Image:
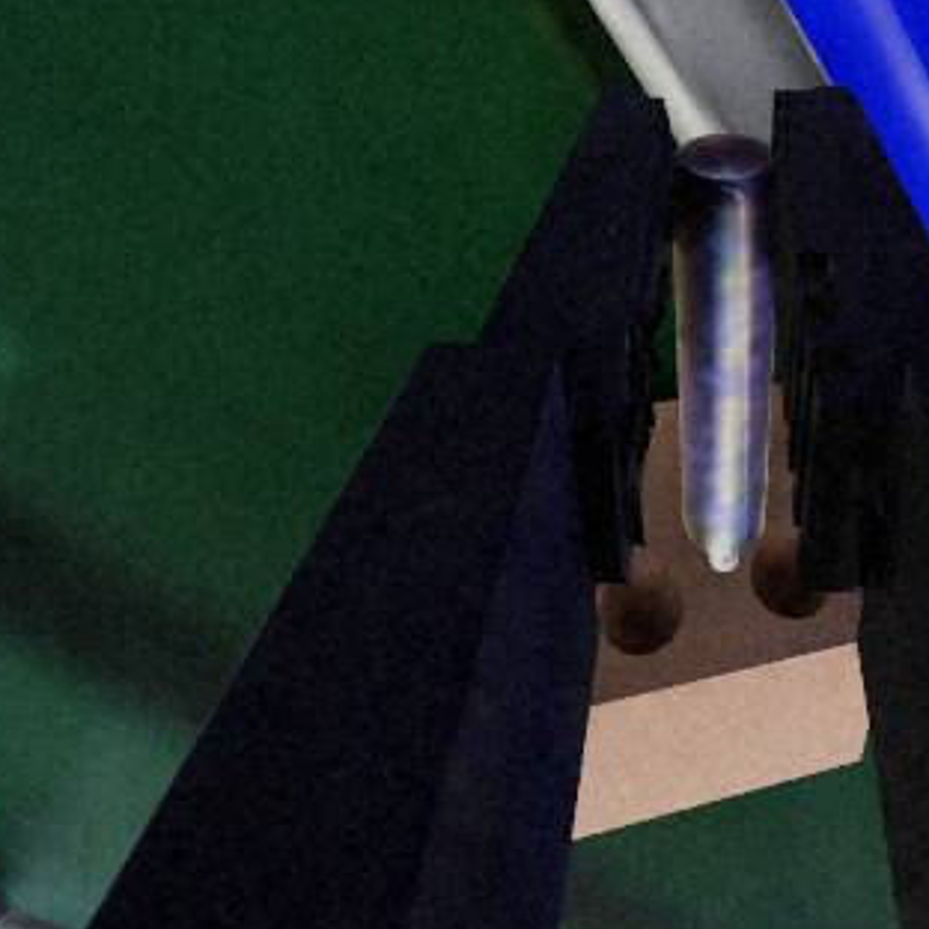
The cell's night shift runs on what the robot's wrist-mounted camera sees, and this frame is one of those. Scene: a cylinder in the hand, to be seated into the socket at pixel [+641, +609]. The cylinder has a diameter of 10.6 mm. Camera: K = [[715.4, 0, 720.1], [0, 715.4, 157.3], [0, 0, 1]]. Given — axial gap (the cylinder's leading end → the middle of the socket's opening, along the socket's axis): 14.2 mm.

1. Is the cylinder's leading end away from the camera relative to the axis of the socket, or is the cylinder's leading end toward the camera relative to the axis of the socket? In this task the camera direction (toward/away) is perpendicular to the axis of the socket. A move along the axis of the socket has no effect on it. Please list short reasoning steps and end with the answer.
Leading end at (723, 562), socket at (641, 609)
Gap along the axis ≈ 14.2 mm
Pushed straight in, it lands at (722, 620)
Its miss has a component of 16.1 px toward the camera
Scale that way ≈ 6.95 px/mm
Offset = 16.1 / 6.95 = 2.3 mm
Answer: Toward

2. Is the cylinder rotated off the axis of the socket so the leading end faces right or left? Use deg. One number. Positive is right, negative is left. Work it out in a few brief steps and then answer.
Leading end at (723, 562)
50 mm back along its center line: (725, 281)
If it were straight, that would be at (732, 277)
The difference has a component of 8.0 px left
At about 9.48 px/mm, that's 8.0 / 9.48 = 0.8 mm
Its back end leans asin(0.8 / 50) = 1° that way, so its leading end points right
Answer: 1

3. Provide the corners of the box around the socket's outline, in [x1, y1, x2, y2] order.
[598, 566, 684, 656]

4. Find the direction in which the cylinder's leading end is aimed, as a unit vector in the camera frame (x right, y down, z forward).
[0.00, 0.87, 0.49]

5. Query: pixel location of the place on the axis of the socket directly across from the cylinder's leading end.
(638, 551)
